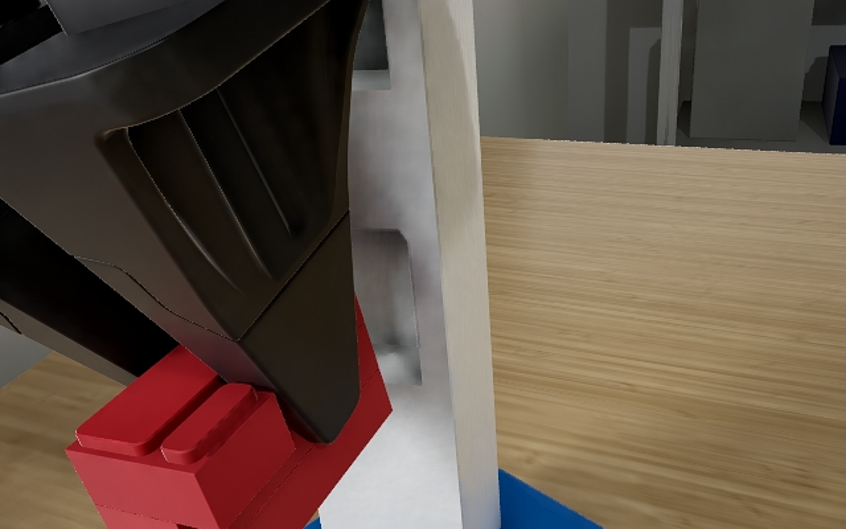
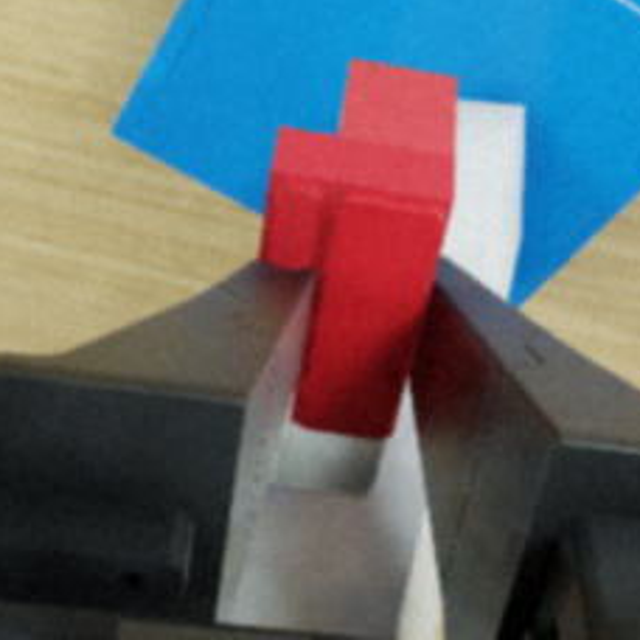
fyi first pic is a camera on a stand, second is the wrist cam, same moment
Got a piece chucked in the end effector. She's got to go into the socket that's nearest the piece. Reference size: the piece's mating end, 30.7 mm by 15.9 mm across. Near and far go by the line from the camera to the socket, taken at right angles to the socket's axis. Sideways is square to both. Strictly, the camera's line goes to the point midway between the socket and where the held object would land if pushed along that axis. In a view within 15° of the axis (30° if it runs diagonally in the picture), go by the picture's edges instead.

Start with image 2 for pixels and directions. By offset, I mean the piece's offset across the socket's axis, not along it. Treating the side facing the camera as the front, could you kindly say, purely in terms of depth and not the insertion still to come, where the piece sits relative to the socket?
In front of it

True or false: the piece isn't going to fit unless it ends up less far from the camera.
False

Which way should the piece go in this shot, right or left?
It should go left.

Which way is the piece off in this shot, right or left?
It's off to the right.

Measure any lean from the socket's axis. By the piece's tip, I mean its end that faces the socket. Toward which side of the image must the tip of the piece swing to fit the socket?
Right

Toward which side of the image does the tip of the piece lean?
Left

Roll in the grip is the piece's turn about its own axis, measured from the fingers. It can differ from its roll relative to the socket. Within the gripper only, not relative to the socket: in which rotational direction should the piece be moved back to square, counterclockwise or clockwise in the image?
Counterclockwise

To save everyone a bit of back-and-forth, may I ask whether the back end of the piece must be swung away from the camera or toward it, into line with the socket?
Away

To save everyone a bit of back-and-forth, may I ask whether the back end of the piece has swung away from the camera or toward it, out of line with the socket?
Toward

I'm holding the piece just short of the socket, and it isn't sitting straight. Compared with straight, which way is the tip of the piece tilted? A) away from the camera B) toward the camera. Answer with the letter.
A

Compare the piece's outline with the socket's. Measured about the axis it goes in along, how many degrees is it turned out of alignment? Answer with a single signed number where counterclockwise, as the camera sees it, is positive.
+9.2 degrees

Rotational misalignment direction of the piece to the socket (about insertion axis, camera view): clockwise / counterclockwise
counterclockwise

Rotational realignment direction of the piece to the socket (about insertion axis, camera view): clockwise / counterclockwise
clockwise
